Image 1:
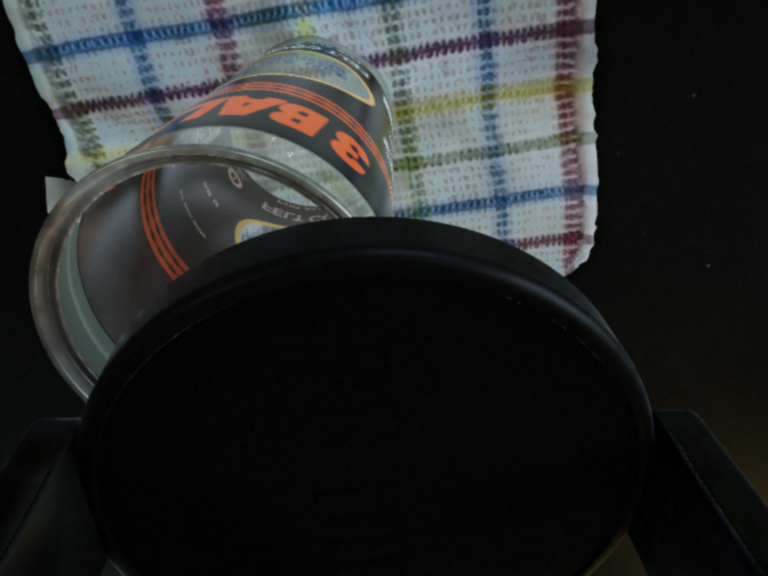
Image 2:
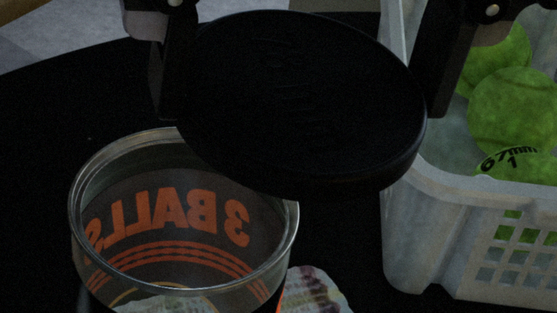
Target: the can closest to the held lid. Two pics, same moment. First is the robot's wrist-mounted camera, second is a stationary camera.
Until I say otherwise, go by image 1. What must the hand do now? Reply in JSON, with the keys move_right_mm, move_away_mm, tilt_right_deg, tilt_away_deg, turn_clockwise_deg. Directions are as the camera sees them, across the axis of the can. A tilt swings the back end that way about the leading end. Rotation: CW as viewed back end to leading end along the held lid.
{"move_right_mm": -31.2, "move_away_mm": 9.5, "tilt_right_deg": -4, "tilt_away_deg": -1, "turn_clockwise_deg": 0}
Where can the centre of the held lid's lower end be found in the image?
(369,455)
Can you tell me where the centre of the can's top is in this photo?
(215,327)
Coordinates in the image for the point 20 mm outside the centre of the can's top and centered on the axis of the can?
(187,388)
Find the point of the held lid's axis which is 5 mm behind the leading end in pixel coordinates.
(371,481)
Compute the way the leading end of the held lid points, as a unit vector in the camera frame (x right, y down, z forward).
[-0.06, -0.51, 0.86]
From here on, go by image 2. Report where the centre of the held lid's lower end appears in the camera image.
(296,109)
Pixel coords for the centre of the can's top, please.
(185,202)
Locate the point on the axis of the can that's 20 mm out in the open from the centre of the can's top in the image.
(188,157)
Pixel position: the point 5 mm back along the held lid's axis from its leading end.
(299,97)
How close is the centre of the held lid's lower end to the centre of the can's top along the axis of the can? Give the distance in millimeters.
37 mm
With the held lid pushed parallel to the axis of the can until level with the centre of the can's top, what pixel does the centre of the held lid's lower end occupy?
(281,193)
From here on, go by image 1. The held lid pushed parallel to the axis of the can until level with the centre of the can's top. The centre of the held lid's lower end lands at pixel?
(374,326)
